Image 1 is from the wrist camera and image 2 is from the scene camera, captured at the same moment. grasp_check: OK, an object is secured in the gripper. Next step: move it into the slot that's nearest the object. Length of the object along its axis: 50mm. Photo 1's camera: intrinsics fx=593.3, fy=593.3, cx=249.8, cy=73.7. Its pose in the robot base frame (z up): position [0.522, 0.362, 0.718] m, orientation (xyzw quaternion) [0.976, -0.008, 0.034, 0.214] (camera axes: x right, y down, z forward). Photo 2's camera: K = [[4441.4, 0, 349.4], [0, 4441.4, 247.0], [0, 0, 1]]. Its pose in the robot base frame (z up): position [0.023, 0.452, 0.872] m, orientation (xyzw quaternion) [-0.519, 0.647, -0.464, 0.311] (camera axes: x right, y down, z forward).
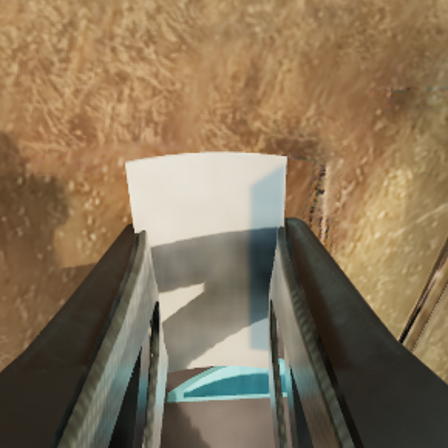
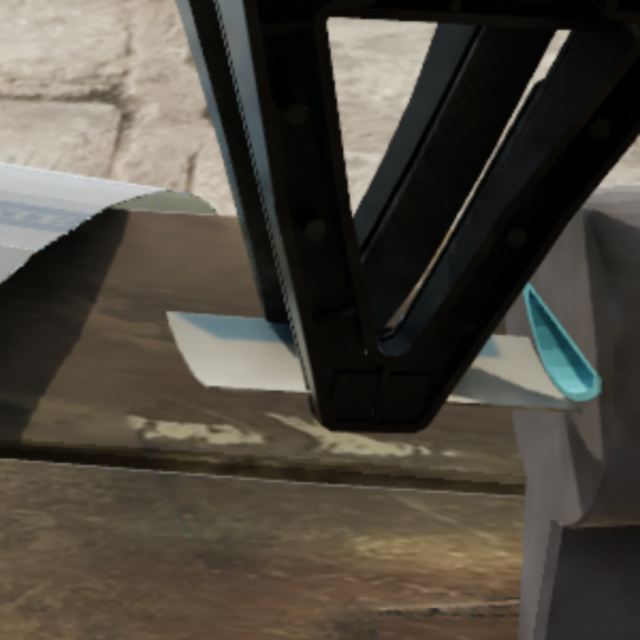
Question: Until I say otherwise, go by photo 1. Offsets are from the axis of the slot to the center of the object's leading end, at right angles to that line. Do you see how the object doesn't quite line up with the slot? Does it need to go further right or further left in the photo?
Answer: It needs to go further right.
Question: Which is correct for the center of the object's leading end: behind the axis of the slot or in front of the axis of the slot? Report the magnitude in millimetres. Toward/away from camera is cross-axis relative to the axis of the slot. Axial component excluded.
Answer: in front, 0.6 mm
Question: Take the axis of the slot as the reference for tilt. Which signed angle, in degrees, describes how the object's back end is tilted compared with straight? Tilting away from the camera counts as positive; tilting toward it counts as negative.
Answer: -6°
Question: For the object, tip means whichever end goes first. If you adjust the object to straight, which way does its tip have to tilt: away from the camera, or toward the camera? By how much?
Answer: Toward the camera, 6 degrees
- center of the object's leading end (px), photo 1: [216, 368]
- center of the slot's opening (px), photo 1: [257, 376]
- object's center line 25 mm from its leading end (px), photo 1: [211, 276]
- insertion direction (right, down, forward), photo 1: [0.00, 0.91, 0.42]
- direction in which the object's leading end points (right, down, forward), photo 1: [0.00, 0.86, 0.52]
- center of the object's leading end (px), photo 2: [553, 379]
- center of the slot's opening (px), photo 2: [558, 356]
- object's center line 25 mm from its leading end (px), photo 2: [372, 367]
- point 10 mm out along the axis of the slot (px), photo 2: [486, 359]
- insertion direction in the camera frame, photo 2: [0.96, -0.03, 0.28]
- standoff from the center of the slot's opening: 3.2 mm
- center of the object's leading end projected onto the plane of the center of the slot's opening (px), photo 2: [577, 378]
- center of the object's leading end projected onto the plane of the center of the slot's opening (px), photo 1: [216, 380]
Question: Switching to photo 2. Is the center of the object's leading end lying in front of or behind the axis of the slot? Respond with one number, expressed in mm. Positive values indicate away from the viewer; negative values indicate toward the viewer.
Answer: -7.2
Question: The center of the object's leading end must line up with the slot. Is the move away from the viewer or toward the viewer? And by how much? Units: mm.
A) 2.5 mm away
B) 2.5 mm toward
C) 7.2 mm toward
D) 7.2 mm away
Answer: D
